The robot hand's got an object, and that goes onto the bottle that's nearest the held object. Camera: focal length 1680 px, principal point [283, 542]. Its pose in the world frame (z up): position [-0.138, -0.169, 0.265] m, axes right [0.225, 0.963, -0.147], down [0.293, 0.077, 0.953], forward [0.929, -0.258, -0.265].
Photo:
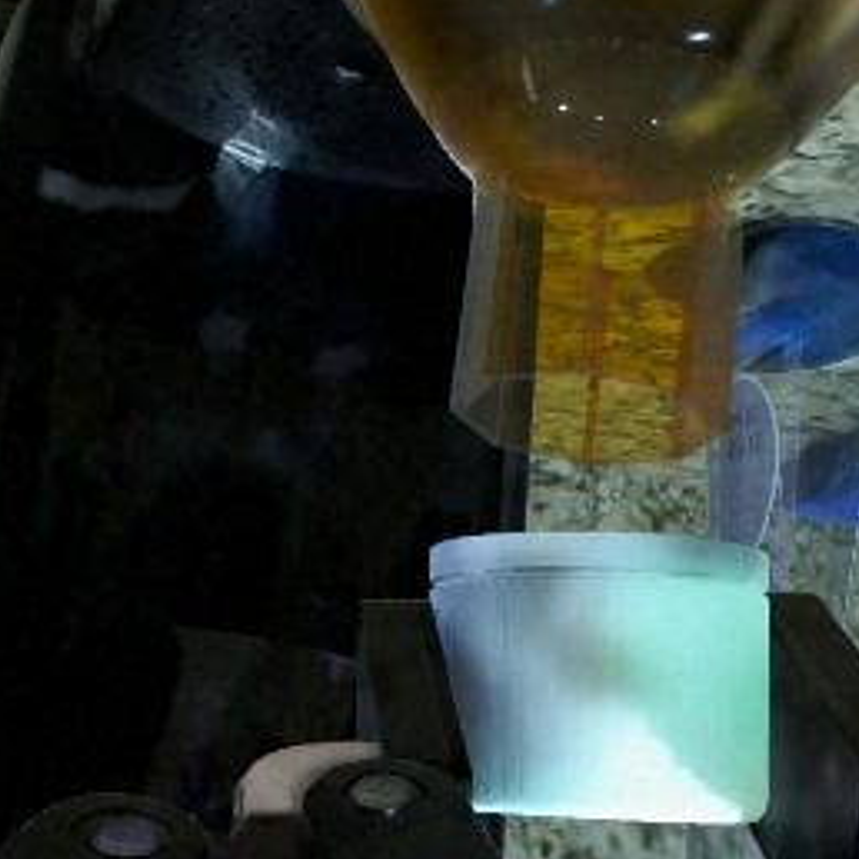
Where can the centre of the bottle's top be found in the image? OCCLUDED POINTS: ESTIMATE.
[585, 420]
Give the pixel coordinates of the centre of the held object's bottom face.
[595, 553]
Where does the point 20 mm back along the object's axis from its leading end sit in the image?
[591, 764]
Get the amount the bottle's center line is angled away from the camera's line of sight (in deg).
69°
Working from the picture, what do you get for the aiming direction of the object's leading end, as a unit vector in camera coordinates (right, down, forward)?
[0.05, -0.99, 0.14]
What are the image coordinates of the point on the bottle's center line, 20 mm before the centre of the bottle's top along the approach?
[564, 617]
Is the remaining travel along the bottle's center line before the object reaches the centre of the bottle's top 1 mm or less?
no
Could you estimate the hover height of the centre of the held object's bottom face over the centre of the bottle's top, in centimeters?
1.34 cm
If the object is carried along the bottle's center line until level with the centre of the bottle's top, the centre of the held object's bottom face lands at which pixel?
[609, 422]
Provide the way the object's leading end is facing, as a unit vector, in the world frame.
[-0.15, -0.07, -0.99]
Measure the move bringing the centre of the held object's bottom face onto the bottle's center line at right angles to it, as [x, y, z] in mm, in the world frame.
[-0.2, -2.3, 0.0]
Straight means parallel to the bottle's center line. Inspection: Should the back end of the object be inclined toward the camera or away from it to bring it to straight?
The back end should be inclined 8° toward the camera.
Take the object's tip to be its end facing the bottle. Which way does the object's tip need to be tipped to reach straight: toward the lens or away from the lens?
Away from the lens, by 8°.
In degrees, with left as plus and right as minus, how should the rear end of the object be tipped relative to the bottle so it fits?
+5°
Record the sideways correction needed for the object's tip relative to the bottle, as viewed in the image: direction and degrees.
Right, 5°
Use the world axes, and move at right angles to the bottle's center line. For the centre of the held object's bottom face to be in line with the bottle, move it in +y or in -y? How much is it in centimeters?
-y, 0.23 cm
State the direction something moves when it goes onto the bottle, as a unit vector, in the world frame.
[0.00, 0.00, -1.00]
